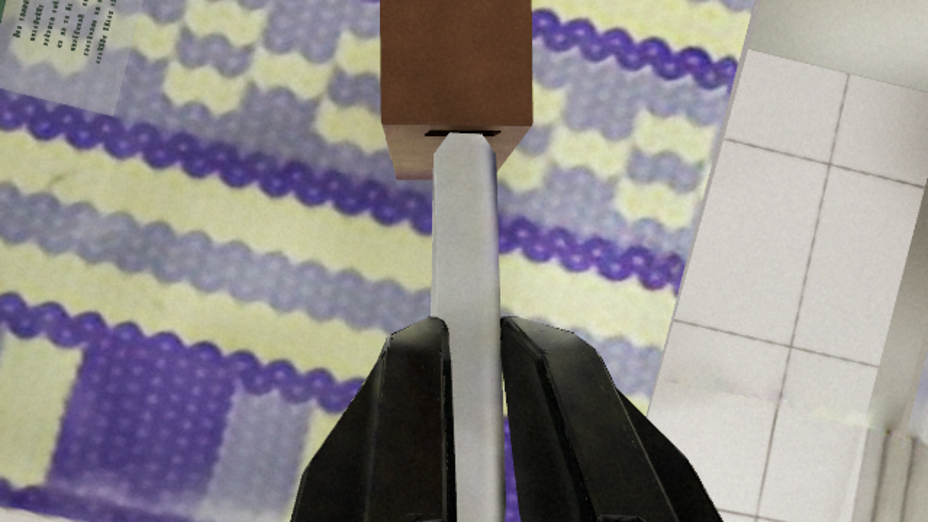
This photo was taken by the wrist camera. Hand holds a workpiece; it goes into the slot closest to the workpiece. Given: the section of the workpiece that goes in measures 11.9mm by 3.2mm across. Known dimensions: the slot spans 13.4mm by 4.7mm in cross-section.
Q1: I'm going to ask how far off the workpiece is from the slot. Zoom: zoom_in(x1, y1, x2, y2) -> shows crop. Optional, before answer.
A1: zoom_in(360, 80, 640, 360)
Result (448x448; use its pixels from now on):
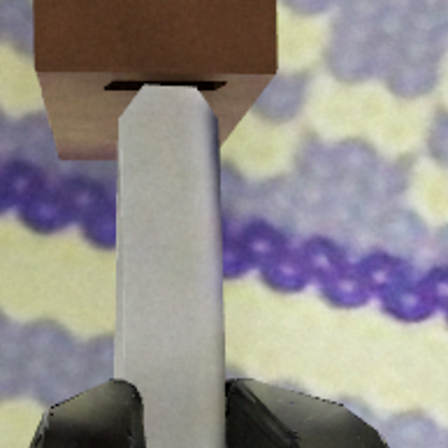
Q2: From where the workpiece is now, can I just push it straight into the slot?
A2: No. Twist the workpiece 5° counterclockwise, as seen from its rear end. Then slide it straight in.
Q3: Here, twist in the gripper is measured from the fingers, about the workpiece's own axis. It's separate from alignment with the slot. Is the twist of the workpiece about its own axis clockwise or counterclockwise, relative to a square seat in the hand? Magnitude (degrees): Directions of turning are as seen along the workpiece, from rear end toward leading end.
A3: 6° clockwise
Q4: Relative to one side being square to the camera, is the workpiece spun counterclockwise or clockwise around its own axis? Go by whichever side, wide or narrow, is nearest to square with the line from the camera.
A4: clockwise
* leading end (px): (168, 87)
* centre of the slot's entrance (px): (164, 85)
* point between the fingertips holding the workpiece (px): (180, 397)
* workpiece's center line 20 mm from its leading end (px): (169, 268)
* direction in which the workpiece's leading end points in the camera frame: [-0.01, -1.00, 0.02]
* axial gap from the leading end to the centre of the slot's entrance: 0 mm
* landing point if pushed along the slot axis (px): (168, 85)
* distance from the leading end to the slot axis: 0 mm
